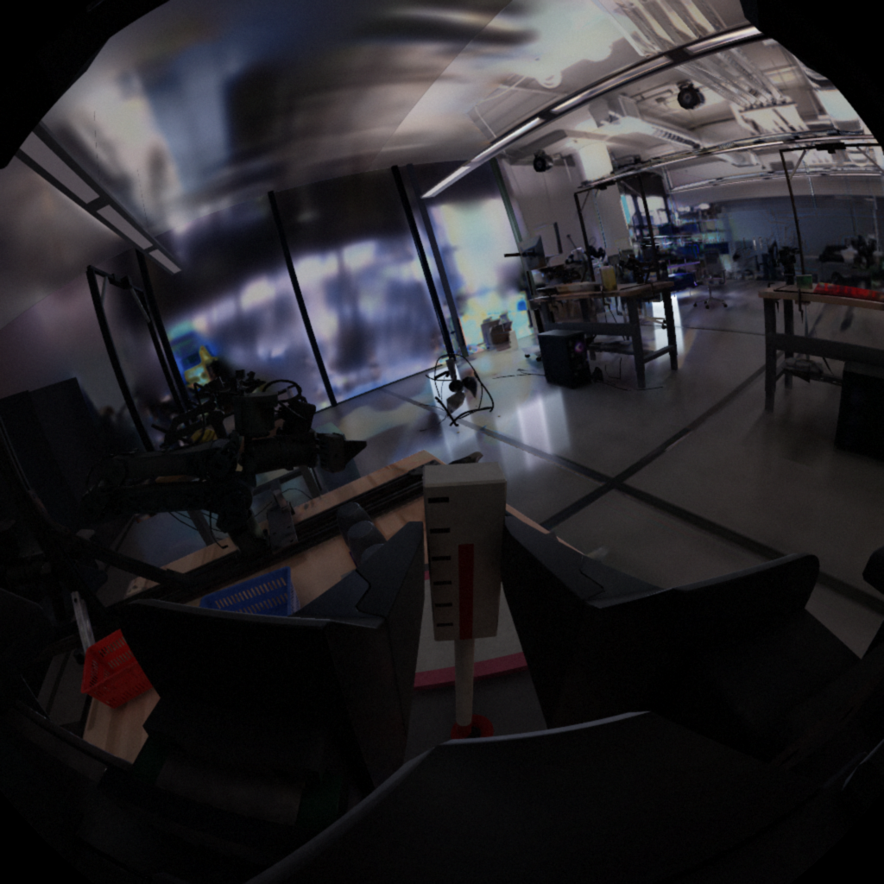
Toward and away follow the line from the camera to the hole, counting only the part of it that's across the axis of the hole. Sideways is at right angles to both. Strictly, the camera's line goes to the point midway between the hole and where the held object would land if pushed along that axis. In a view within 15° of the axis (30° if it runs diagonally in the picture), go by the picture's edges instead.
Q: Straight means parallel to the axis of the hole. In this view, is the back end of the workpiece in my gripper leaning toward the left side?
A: No
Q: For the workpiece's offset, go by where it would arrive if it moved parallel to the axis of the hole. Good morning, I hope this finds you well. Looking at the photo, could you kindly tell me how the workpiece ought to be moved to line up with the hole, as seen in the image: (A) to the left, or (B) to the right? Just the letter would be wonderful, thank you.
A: B
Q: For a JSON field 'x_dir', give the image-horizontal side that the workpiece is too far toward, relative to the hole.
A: left
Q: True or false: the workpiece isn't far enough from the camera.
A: True
